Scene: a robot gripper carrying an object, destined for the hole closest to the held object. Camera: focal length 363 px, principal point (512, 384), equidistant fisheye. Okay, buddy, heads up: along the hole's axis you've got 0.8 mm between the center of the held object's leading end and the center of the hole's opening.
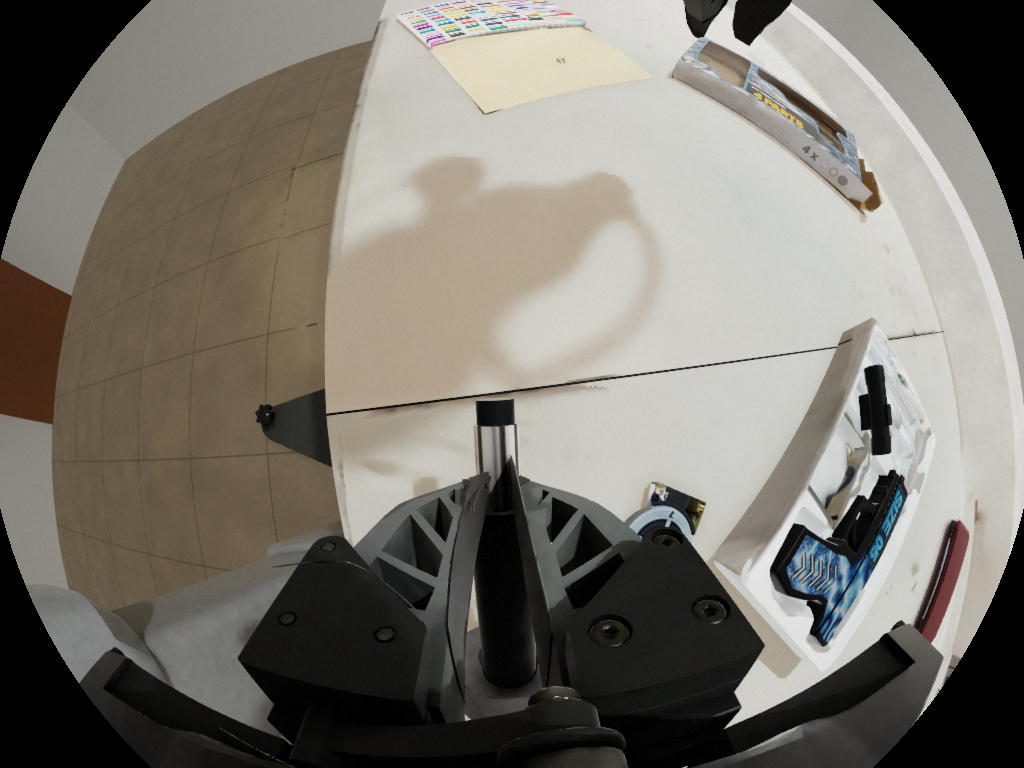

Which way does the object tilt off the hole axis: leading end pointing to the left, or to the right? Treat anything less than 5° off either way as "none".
none
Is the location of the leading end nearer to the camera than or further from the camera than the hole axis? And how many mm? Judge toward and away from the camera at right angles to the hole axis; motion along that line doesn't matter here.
nearer, 10.9 mm
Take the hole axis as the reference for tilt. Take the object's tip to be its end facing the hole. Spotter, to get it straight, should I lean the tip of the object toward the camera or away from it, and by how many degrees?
Away from the camera, 2°
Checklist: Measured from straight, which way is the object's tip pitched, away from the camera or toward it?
The tip is pitched 2° toward the camera.
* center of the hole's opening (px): (509, 655)
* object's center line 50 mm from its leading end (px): (504, 580)
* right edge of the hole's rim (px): (540, 653)
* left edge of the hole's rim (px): (478, 656)
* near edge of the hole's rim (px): (510, 676)
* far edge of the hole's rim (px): (508, 635)
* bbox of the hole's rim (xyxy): [478, 635, 540, 676]
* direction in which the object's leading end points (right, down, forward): [0.04, 1.00, 0.02]
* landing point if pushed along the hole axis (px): (510, 671)
